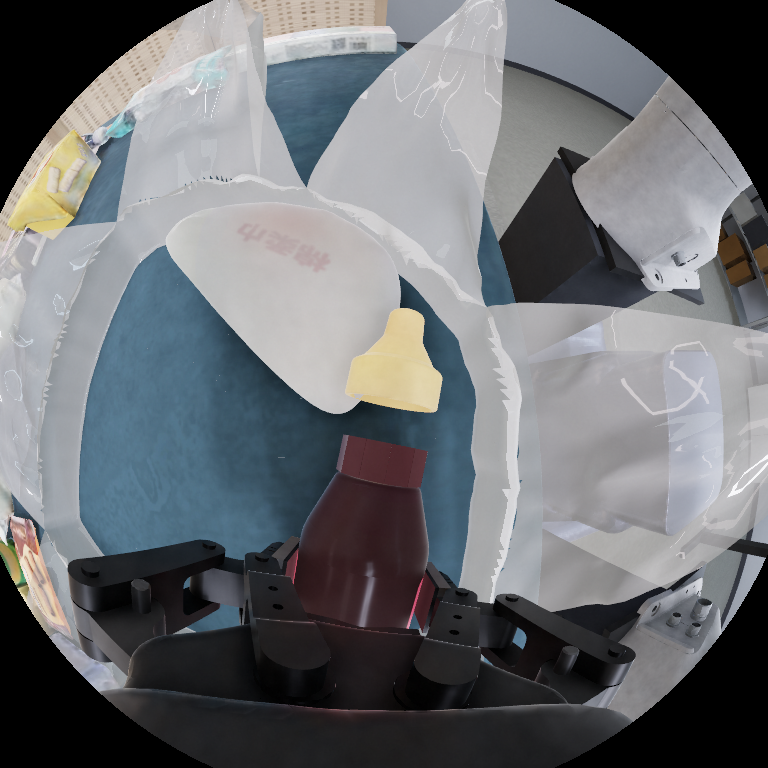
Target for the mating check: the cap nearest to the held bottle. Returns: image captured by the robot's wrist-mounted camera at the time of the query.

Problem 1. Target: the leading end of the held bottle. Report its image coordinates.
(386, 443)
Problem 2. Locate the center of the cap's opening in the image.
(390, 403)
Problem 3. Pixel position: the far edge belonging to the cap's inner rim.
(390, 406)
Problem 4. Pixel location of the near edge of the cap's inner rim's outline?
(391, 398)
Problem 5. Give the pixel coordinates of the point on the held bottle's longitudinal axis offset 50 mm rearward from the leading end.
(363, 551)
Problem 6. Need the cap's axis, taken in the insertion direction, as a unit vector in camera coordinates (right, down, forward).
[0.20, -0.97, 0.16]
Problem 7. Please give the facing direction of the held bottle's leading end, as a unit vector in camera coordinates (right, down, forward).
[0.20, -0.96, 0.22]
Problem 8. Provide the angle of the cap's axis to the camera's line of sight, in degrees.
85 degrees
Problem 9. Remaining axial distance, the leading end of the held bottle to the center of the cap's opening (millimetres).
18.0 mm
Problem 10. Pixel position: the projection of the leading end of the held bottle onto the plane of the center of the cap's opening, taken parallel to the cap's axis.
(394, 402)
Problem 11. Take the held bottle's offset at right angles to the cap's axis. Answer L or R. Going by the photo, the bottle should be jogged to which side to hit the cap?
L
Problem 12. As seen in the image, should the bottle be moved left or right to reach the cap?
Left
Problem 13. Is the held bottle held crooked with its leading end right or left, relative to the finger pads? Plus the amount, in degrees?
0 degrees
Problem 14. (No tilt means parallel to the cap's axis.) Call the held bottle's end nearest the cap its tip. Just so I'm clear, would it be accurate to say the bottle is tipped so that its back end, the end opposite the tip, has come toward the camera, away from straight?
Yes
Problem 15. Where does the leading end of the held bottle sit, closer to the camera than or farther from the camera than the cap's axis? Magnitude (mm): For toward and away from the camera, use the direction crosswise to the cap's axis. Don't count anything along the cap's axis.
Unclear from this view: somewhere between 24.0 mm closer and 4.0 mm closer. I'd look again from closer, or from another side.
